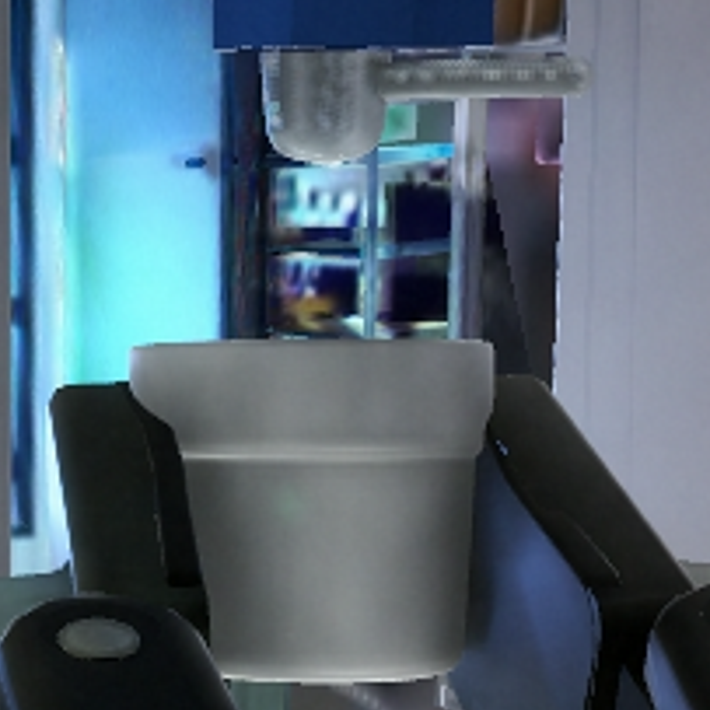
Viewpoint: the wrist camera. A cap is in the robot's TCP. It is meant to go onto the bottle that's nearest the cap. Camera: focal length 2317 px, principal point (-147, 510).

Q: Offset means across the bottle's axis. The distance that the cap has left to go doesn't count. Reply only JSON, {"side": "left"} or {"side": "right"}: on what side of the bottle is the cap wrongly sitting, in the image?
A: {"side": "left"}
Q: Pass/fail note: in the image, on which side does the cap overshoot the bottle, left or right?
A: Left
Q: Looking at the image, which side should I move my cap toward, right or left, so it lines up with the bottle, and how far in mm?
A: Right, 3 mm
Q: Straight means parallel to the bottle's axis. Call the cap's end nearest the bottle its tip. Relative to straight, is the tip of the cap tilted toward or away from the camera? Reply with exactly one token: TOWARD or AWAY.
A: AWAY
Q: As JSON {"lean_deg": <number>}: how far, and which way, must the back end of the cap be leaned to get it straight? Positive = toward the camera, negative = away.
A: {"lean_deg": -8}
